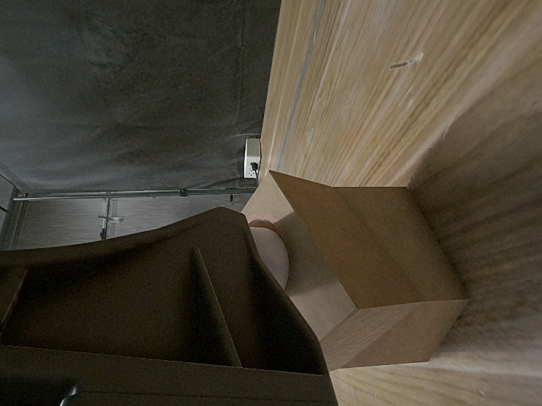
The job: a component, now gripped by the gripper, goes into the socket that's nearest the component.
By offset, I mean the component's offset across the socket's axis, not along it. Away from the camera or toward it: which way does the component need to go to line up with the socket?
away

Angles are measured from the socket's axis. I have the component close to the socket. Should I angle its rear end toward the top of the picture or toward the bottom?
Top

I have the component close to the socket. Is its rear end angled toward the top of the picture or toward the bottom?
Bottom

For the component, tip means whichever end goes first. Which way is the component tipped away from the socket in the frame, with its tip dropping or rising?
rising

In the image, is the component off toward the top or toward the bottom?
Bottom

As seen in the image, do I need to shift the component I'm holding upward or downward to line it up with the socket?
upward

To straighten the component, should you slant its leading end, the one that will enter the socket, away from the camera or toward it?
toward

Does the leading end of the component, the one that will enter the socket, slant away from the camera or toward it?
away

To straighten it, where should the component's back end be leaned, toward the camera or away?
It should be leaned away from the camera.
